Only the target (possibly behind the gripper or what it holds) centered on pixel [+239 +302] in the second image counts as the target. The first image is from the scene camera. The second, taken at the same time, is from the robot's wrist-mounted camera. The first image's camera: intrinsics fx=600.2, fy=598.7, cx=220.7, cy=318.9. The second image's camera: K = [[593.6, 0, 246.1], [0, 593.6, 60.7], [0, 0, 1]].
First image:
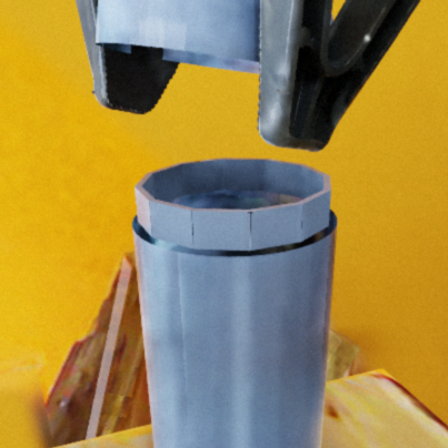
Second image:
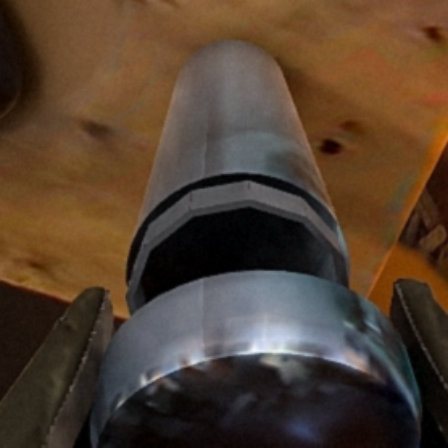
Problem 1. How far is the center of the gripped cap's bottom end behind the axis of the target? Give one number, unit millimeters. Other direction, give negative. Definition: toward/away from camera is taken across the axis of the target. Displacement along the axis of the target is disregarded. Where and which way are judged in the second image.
-3.6

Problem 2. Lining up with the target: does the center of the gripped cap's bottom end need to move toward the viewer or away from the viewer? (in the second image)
away

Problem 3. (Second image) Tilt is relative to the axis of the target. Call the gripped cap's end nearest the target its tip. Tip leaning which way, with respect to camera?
Toward the camera.
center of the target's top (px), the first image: (233, 181)
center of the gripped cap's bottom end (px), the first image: (213, 63)
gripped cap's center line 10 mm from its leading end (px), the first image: (220, 6)
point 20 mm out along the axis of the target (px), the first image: (232, 82)
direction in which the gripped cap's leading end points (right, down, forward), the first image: [-0.14, 0.93, 0.34]
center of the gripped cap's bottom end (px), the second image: (254, 383)
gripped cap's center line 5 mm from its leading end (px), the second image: (256, 417)
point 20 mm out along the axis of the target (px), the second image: (243, 385)
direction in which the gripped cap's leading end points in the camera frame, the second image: [-0.04, -0.45, 0.89]
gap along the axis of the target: 23.8 mm
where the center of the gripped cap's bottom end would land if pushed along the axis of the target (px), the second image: (247, 285)
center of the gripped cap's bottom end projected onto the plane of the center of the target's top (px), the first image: (216, 183)

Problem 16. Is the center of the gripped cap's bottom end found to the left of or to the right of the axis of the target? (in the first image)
left
